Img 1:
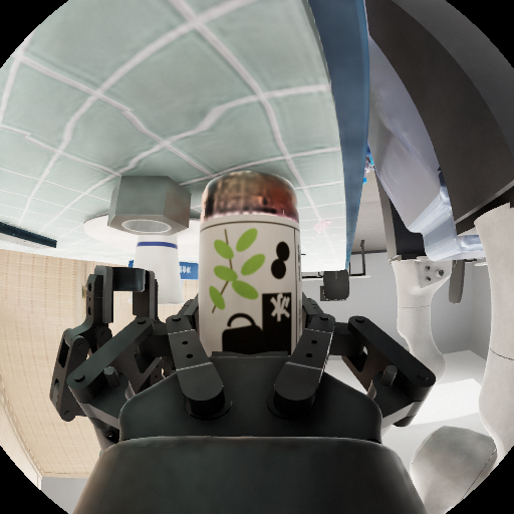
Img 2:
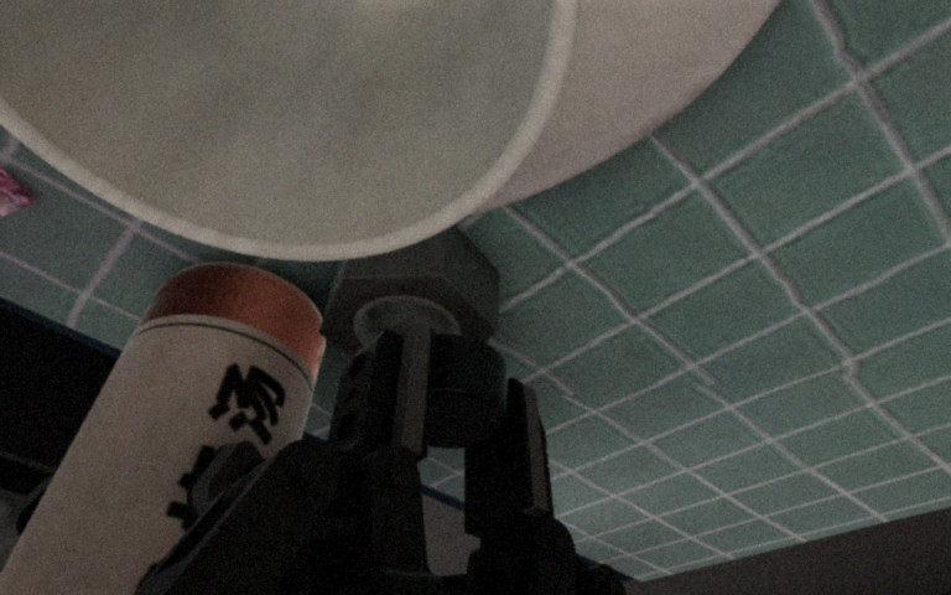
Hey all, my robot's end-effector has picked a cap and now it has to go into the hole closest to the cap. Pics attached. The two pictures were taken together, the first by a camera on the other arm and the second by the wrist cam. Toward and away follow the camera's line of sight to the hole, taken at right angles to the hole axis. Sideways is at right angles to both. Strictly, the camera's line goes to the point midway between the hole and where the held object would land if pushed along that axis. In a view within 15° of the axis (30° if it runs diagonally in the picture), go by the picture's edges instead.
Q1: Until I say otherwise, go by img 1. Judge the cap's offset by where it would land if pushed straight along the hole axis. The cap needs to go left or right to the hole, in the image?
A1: Right
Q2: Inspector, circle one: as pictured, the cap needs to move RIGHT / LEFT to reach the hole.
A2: Right
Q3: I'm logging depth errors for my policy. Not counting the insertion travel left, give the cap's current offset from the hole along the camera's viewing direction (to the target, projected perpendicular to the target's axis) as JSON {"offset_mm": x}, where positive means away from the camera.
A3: {"offset_mm": 21}
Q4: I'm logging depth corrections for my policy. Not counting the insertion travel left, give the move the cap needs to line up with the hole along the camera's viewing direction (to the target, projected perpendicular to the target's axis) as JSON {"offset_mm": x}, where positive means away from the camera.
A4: {"offset_mm": -21}
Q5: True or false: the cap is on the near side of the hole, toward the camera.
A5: False
